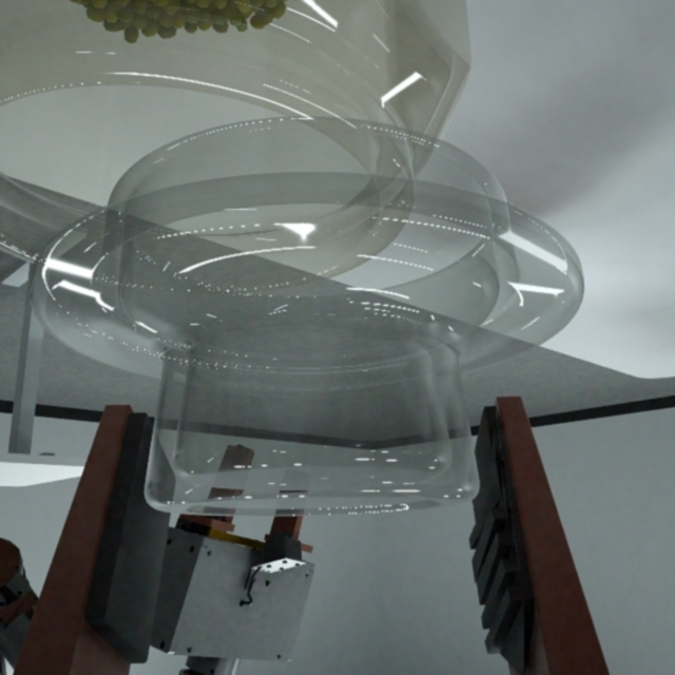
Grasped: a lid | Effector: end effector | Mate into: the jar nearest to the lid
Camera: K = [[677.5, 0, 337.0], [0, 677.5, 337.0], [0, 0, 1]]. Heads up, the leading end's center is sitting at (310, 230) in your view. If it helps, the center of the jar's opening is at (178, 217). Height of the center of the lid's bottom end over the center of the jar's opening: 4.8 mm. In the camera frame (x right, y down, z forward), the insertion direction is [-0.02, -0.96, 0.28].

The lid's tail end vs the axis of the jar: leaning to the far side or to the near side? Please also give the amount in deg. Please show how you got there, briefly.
If it were straight, the lid would be seen about 65° from end-on
It's seen about 64° from end-on
Its tail end leans 65 - 64 = 1° to the near side, so its leading end points to the far side
Answer: Near side, 1°
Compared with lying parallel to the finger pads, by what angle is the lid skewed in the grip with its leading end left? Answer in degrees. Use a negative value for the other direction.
0
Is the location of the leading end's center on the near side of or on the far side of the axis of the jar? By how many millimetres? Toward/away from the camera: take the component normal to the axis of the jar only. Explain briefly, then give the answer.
Leading end at (310, 230), jar at (178, 217)
Gap along the axis ≈ 4.8 mm
Pushed straight in, it lands at (309, 209)
Its miss has a component of 13.9 px to the near side
Scale that way ≈ 2.23 px/mm
Offset = 13.9 / 2.23 = 6.2 mm
Answer: Near side, 6.2 mm
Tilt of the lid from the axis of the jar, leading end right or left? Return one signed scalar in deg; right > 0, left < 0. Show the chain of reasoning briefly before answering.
Leading end at (310, 230)
50 mm back along its center line: (313, 483)
If it were straight, that would be at (312, 483)
The difference has a component of 0.6 px right
At about 5.53 px/mm, that's 0.6 / 5.53 = 0.1 mm
Its tail end leans asin(0.1 / 50) = 0° that way
Answer: 0
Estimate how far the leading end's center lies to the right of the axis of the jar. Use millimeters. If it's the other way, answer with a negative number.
26.6
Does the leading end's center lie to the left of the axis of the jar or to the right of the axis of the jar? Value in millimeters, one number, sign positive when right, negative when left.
26.6
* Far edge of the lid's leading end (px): (294, 298)
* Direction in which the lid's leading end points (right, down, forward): [-0.02, -0.95, 0.30]
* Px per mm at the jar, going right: 5.0
